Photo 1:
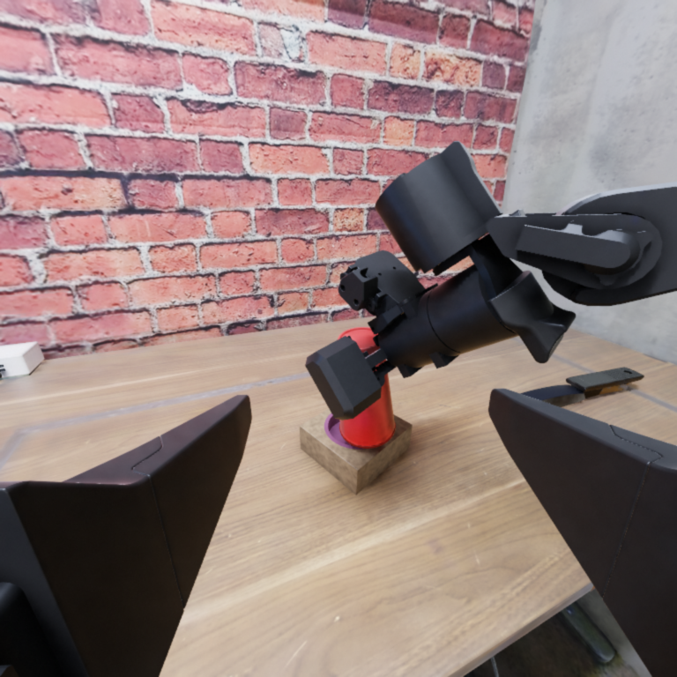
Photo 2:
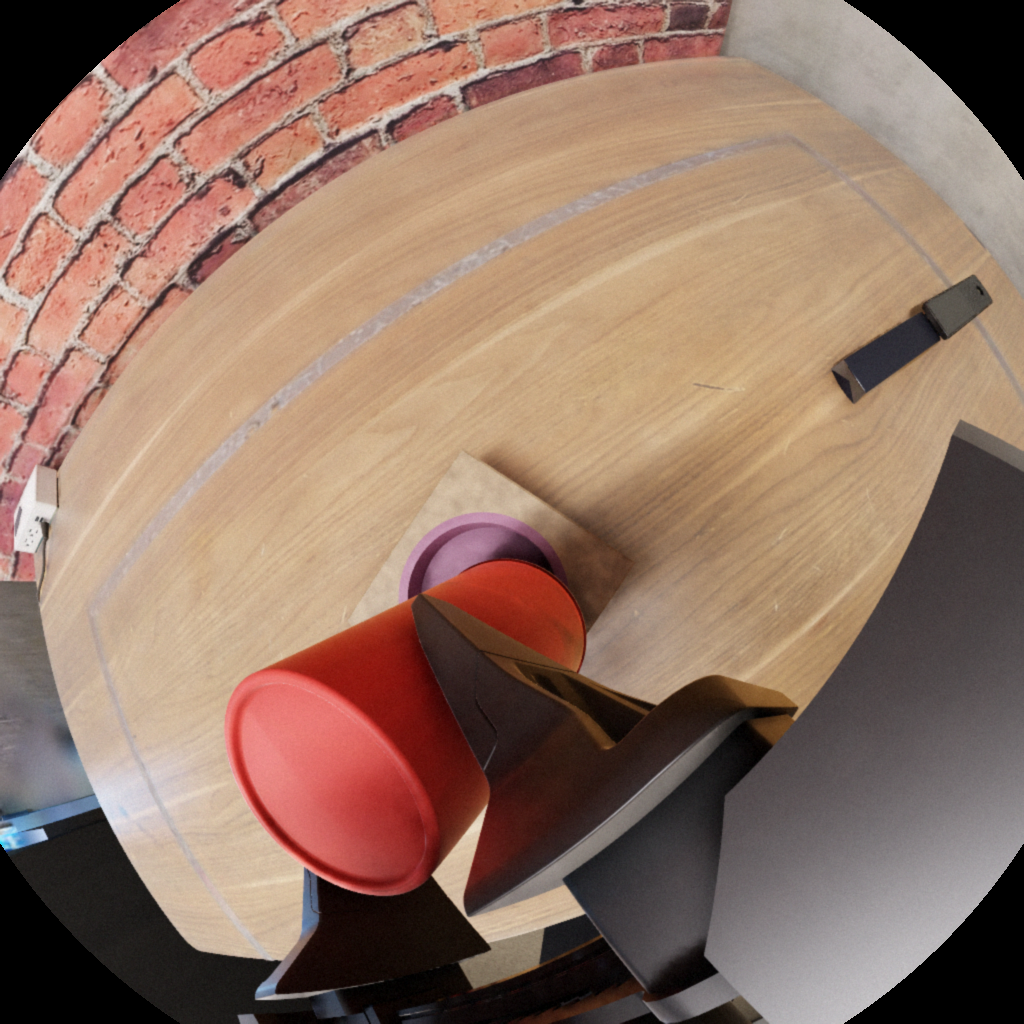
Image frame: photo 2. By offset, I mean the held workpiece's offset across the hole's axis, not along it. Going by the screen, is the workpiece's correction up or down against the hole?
The correction is up on the screen.

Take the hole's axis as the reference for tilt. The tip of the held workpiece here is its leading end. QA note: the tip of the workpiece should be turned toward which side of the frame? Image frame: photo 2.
Left

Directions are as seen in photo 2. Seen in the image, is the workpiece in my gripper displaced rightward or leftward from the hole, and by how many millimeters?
Rightward, 16 mm

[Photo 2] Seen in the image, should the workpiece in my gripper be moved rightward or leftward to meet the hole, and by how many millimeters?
Leftward, 16 mm

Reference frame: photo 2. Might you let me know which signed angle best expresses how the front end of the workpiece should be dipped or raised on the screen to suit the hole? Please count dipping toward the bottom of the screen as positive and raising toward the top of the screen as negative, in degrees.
+6°

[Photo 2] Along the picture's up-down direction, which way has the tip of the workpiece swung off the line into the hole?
Upward

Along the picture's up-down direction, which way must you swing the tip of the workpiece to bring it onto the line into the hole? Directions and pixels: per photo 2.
Downward
